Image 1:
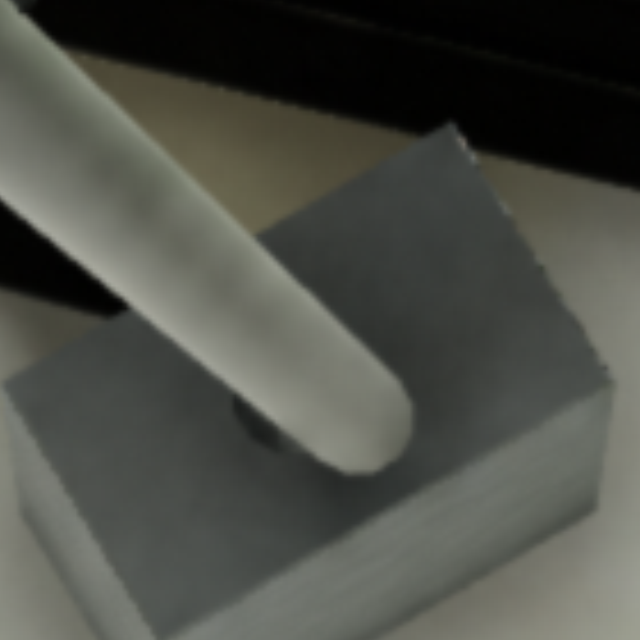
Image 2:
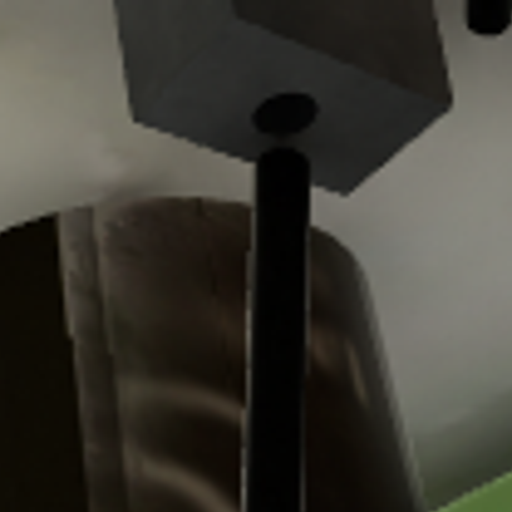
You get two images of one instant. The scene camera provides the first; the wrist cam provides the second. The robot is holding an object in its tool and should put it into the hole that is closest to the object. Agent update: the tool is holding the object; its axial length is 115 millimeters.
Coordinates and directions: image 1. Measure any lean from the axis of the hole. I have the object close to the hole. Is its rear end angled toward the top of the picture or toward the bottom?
Bottom
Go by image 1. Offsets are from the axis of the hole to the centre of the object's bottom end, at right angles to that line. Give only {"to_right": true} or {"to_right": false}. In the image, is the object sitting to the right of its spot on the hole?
{"to_right": true}
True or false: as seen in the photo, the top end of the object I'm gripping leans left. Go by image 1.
True
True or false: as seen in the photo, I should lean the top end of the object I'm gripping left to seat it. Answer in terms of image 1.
False
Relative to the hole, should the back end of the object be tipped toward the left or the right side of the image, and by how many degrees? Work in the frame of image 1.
Toward the right side, 7 degrees
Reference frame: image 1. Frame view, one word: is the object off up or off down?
down
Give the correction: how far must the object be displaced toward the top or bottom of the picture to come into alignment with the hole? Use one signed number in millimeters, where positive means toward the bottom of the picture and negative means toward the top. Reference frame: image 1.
-1.6 mm
